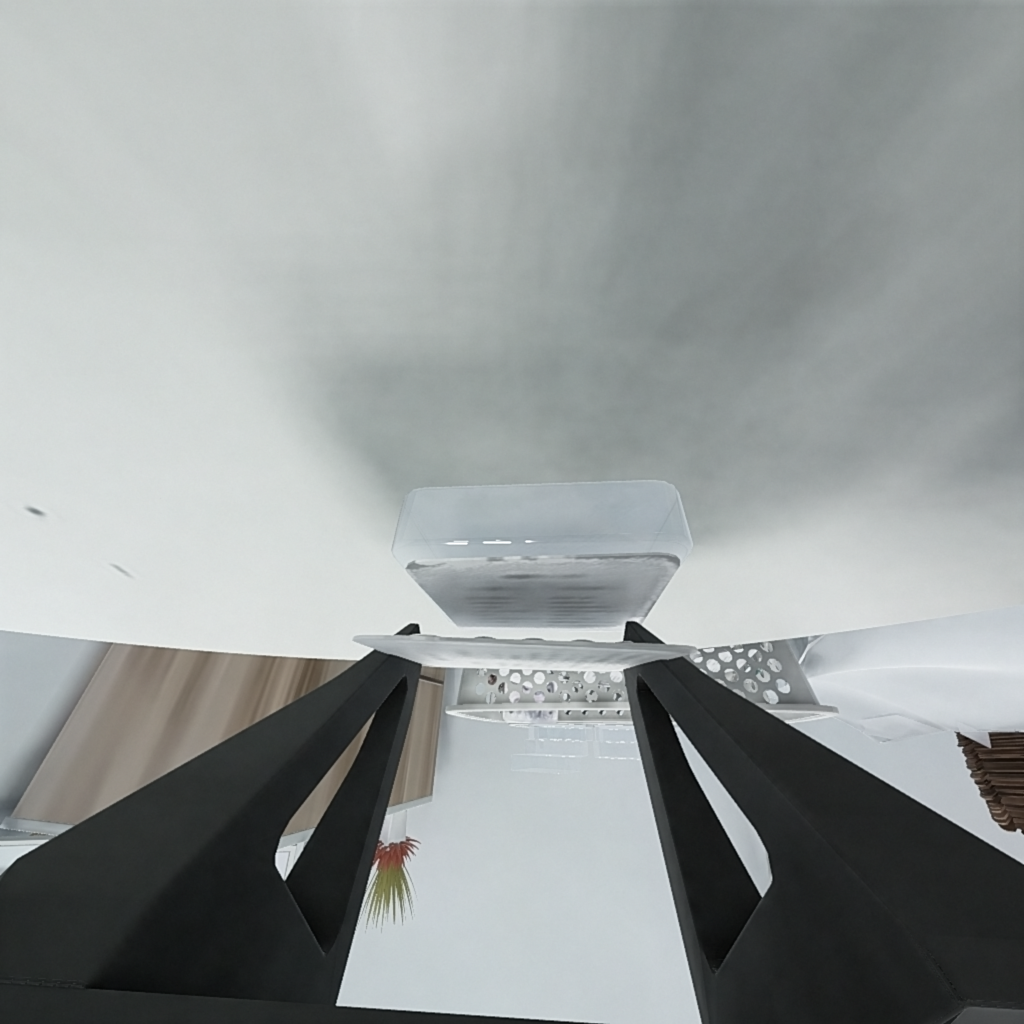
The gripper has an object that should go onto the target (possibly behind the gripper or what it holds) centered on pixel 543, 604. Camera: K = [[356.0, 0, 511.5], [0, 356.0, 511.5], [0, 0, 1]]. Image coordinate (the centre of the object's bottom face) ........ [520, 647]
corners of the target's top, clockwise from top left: [395, 561], [690, 553], [637, 631], [462, 632]
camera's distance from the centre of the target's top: 11.0 cm
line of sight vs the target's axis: 72 deg
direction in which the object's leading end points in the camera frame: [0.03, -0.89, 0.46]
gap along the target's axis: 13.8 mm
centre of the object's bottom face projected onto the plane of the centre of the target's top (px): [520, 595]
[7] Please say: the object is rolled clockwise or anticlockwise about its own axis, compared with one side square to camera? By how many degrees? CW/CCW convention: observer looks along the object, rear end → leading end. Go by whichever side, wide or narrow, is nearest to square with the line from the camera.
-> clockwise, 1 deg
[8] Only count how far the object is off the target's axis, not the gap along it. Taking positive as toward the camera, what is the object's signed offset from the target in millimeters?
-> +7.7 mm
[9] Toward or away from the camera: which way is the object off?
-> Toward the camera
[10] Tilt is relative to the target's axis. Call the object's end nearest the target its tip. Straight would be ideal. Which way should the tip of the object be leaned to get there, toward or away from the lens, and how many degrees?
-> Away from the lens, 5°
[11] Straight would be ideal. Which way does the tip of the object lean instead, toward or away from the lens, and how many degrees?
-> Toward the lens, 5°
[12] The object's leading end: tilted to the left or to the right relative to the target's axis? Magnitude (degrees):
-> right, 1 deg
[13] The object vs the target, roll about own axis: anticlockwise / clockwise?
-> clockwise
